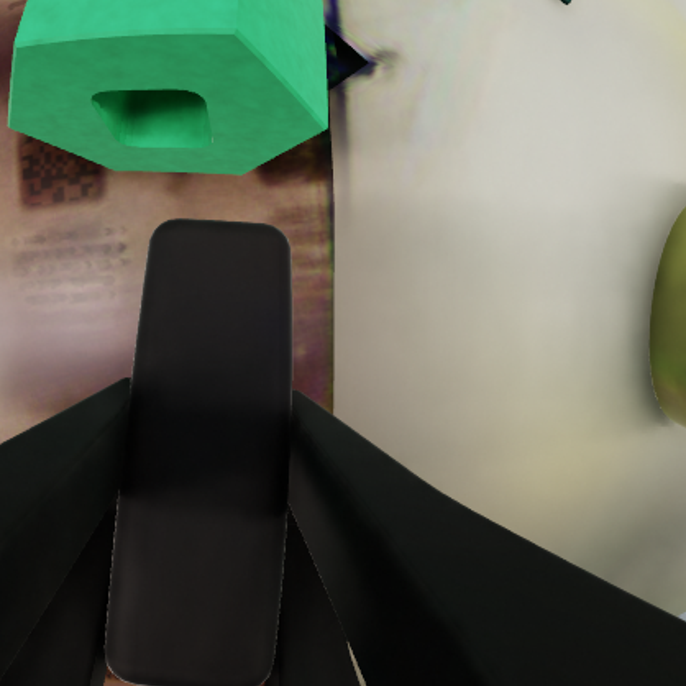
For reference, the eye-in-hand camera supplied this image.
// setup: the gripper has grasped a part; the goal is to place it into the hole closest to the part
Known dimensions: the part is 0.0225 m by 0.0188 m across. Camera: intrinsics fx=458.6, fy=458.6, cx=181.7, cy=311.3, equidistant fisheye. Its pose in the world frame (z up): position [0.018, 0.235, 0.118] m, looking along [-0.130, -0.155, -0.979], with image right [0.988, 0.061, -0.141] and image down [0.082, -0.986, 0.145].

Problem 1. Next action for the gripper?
Tilt the part's back end 19° to the far side, pivoting on its leading end. Twist it 4° counterclockwise, as seen from its back end. Move the part 12.3 mm left and 9.9 mm to the far side. Then slide it straight in.
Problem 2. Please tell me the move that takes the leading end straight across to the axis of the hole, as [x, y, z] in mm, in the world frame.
[-13.7, -1.6, -7.7]
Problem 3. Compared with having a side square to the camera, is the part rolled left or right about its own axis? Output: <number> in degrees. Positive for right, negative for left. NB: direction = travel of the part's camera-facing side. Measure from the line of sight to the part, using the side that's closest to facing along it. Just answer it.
0
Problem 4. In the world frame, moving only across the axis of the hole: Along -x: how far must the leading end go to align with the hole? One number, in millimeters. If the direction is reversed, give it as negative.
13.7
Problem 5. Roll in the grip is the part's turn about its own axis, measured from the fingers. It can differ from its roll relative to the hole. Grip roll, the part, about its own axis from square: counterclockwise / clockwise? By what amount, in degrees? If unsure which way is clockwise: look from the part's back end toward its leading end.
0°
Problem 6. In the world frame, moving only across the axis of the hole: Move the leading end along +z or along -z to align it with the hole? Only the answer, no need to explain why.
-z
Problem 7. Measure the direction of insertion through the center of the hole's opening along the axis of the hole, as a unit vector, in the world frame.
[0.00, 0.98, -0.21]
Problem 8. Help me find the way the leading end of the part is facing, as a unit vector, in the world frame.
[-0.04, 0.86, -0.51]
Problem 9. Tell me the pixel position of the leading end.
[219, 251]
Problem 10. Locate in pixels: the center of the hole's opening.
[155, 121]
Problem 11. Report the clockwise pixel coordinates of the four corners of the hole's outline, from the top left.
[83, 92], [203, 89], [214, 148], [120, 147]
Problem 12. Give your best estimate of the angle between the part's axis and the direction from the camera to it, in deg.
60
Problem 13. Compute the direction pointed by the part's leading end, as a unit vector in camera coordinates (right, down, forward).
[0.08, -0.92, 0.38]
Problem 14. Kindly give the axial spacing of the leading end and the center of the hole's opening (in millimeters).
25.0
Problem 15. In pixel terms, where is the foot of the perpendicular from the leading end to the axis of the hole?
[140, 255]
